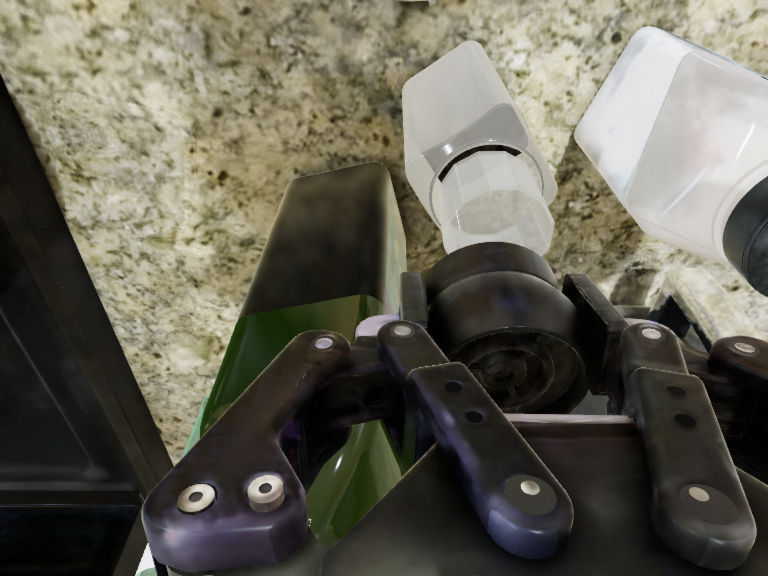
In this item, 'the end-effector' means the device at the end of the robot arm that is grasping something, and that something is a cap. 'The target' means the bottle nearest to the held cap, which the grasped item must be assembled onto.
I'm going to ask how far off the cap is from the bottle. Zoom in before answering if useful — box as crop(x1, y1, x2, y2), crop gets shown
crop(300, 90, 590, 380)
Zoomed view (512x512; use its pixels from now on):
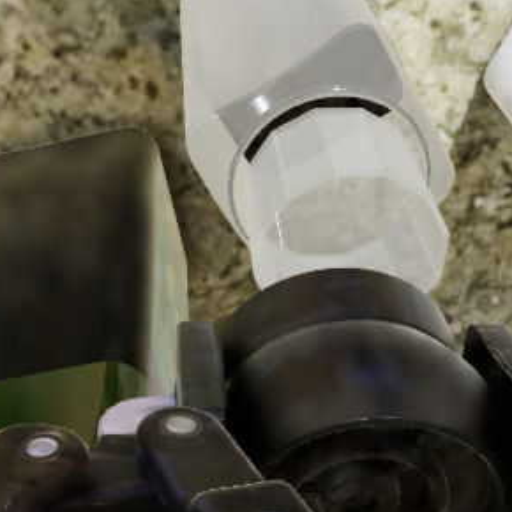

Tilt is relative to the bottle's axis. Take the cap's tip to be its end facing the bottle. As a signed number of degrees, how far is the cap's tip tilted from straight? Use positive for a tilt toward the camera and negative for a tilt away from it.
+2°

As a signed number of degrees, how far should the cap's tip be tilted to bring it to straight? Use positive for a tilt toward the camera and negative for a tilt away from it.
-2°

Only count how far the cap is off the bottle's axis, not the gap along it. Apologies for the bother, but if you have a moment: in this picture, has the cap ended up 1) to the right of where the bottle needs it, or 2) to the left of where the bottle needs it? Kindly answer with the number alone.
2

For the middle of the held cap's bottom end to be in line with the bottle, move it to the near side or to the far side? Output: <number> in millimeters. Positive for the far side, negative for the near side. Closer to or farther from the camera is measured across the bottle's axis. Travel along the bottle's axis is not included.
-5

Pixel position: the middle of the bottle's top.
(350, 257)

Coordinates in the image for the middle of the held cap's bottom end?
(327, 368)

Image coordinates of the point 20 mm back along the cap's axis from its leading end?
(345, 441)

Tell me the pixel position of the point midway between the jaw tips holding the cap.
(335, 360)

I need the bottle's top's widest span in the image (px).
195 px

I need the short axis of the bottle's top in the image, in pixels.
159 px

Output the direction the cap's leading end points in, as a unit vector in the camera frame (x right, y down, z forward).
[0.00, -0.63, 0.78]

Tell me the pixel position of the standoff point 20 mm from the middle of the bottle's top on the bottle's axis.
(366, 310)

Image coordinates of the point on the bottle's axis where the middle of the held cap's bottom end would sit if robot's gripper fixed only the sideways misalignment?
(374, 336)

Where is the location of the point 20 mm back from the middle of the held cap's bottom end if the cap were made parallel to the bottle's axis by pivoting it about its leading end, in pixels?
(343, 438)

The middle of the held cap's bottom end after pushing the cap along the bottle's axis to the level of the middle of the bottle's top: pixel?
(309, 286)

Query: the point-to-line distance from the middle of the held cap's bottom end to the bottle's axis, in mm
11 mm
